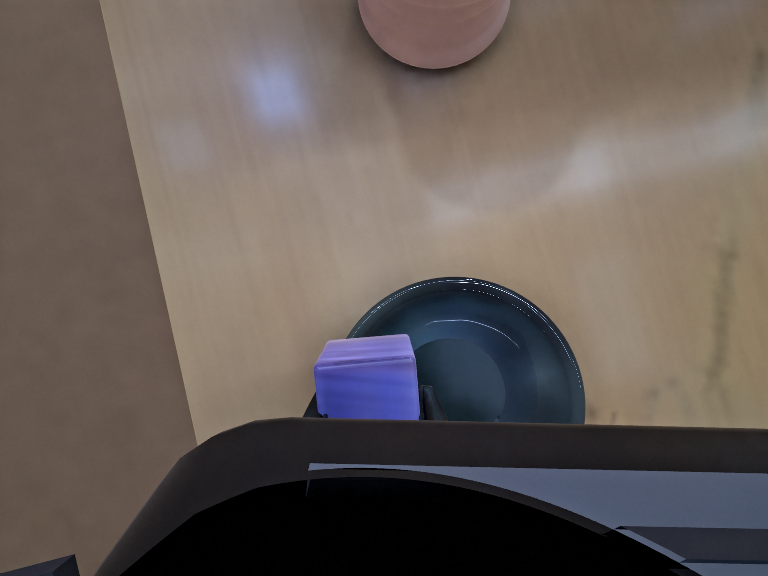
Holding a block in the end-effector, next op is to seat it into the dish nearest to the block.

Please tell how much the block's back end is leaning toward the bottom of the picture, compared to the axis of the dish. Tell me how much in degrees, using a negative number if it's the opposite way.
8
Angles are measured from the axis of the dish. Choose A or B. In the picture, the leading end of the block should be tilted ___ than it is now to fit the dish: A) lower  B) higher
A
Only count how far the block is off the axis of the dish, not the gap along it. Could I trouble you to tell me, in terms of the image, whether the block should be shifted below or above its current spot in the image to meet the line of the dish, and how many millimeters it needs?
Below, 11 mm
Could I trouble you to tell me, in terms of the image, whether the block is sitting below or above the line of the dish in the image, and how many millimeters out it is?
Above, 11 mm
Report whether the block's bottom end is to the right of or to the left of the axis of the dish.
Left
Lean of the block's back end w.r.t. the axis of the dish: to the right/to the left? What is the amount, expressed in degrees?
1° right
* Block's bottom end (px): [371, 382]
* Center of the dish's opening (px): [455, 405]
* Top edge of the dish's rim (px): [455, 290]
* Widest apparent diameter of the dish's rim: 232 px
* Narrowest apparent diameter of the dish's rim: 226 px
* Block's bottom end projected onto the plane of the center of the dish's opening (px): [373, 375]
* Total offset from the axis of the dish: 31 mm
